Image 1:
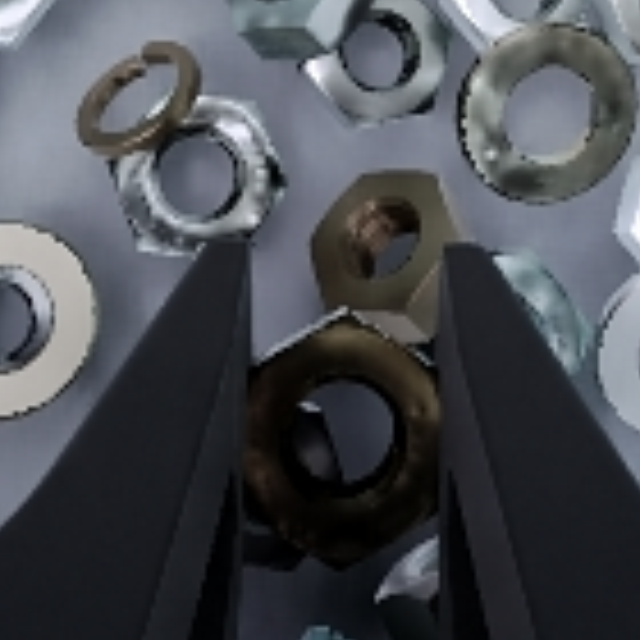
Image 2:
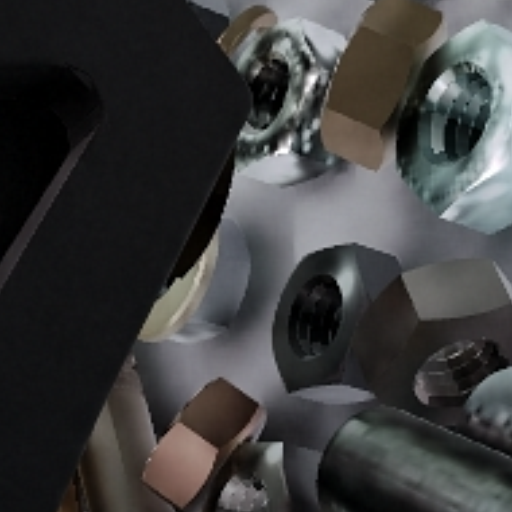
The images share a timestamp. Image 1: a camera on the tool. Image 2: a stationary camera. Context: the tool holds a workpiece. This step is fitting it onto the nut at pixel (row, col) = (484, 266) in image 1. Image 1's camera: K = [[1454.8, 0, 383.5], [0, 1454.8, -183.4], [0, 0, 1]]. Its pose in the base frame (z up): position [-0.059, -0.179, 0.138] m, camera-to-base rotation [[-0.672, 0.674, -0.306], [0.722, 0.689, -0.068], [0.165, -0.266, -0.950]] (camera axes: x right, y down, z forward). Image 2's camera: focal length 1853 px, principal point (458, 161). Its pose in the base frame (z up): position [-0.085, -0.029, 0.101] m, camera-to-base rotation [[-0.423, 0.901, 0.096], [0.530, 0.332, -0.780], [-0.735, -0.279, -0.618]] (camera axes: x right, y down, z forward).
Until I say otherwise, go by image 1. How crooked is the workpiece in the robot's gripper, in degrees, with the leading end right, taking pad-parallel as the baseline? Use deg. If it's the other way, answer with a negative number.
-1
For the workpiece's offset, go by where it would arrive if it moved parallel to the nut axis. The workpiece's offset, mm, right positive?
4.0 mm
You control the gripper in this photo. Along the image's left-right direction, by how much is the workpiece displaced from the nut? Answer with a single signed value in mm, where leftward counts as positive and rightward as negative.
-4.0 mm
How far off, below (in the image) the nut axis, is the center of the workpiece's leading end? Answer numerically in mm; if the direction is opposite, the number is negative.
-6.4
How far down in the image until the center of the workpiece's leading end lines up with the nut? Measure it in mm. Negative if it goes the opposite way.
6.4
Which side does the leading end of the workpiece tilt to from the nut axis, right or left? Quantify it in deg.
7° right
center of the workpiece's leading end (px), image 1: (341, 425)
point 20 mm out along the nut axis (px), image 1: (291, 533)
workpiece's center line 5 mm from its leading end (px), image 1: (342, 436)
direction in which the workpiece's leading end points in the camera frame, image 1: [-0.04, 0.26, 0.96]
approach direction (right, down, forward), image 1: [-0.17, 0.27, 0.95]
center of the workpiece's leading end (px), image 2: (192, 184)
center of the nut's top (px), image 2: (315, 316)
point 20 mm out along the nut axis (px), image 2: (119, 259)
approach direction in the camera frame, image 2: [0.73, 0.28, 0.62]
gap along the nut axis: 15.9 mm
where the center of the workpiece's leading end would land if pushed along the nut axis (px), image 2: (343, 233)
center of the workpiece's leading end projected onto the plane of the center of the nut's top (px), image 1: (315, 401)
